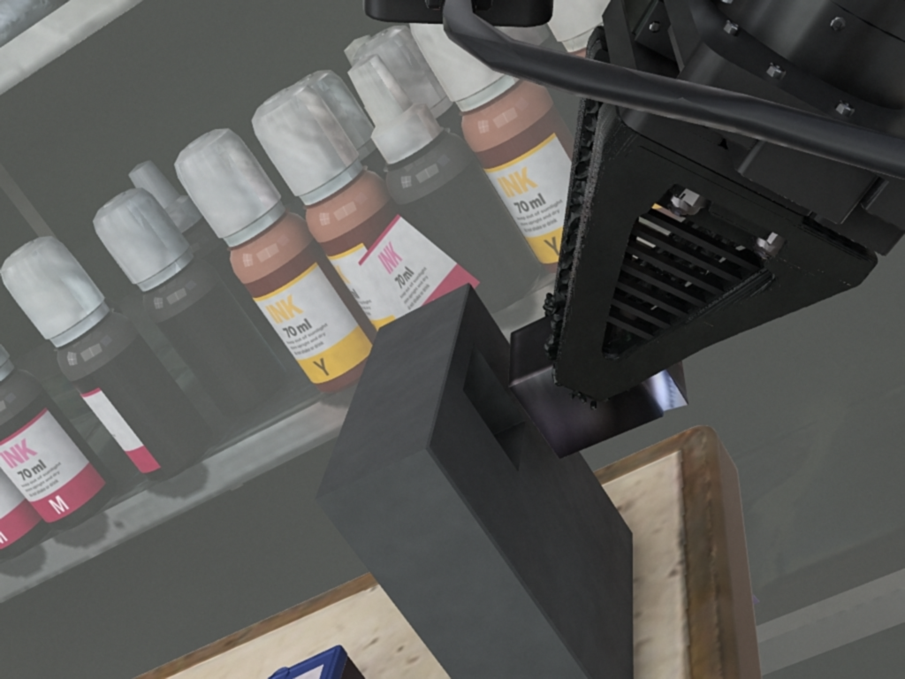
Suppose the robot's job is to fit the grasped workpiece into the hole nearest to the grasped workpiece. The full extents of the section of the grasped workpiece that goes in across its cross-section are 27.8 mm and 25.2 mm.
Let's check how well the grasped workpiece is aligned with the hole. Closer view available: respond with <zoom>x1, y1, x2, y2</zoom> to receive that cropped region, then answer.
<zoom>330, 310, 600, 580</zoom>
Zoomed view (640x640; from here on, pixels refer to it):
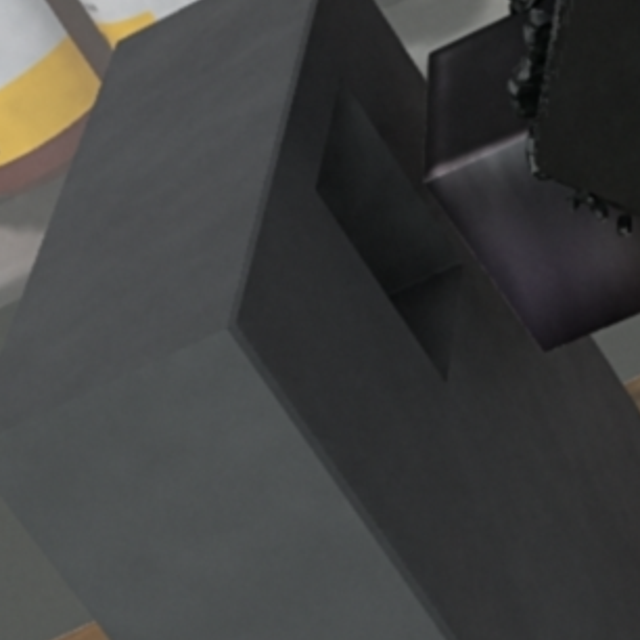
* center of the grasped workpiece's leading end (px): [483, 202]
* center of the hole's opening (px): [392, 227]
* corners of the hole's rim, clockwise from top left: [340, 76], [463, 262], [446, 384], [315, 189]
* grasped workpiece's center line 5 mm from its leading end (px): [522, 185]
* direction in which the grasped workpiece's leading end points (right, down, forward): [-0.85, 0.39, 0.34]
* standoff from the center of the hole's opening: 11 mm
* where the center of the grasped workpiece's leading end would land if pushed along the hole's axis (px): [401, 240]
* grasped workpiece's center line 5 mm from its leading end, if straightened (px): [522, 184]
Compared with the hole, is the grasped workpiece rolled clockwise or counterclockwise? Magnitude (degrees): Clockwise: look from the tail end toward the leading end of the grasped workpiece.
counterclockwise, 8°
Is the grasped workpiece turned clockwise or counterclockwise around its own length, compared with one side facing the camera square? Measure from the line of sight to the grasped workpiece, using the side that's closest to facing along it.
counterclockwise
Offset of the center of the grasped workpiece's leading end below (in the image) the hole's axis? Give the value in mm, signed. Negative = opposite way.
2
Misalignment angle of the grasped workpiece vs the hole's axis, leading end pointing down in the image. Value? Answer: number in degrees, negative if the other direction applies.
-1
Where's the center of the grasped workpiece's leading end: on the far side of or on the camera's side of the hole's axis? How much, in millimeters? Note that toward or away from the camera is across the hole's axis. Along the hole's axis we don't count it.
far side, 1 mm
